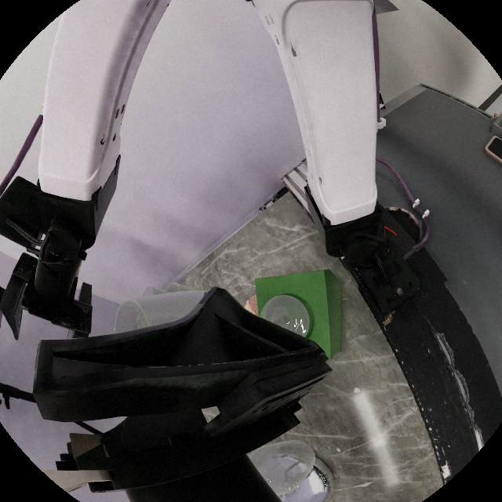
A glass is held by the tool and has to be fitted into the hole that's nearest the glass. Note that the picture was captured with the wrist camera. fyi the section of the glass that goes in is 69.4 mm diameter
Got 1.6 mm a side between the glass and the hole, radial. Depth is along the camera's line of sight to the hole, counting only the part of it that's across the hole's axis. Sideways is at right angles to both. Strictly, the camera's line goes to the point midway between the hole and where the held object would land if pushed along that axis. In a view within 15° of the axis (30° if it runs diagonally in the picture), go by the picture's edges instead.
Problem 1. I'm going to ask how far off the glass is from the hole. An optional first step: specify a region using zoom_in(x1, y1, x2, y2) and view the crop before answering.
zoom_in(260, 250, 360, 350)
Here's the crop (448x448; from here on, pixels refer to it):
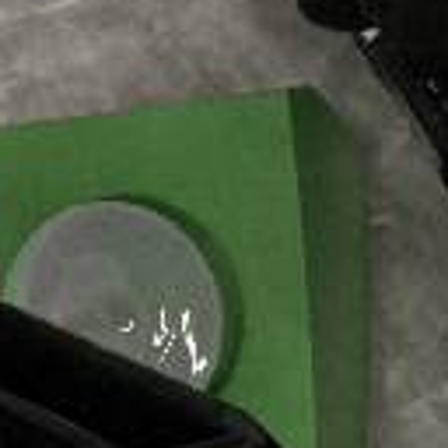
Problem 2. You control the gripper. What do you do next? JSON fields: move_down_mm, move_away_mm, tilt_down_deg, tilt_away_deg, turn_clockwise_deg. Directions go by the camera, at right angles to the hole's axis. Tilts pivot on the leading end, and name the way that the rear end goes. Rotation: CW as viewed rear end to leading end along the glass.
{"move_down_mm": 0.6, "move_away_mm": -0.2, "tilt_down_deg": 4, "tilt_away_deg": 5, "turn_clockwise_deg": 0}
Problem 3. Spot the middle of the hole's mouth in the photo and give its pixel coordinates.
(130, 314)
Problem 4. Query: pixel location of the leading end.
(110, 320)
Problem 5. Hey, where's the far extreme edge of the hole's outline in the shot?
(38, 354)
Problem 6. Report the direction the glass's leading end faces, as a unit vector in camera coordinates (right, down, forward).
[0.56, 0.17, 0.81]
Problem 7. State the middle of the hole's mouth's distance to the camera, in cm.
28.6 cm
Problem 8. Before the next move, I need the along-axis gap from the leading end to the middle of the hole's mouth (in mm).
11.7 mm
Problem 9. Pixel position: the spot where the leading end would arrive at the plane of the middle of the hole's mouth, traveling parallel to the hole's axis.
(128, 312)
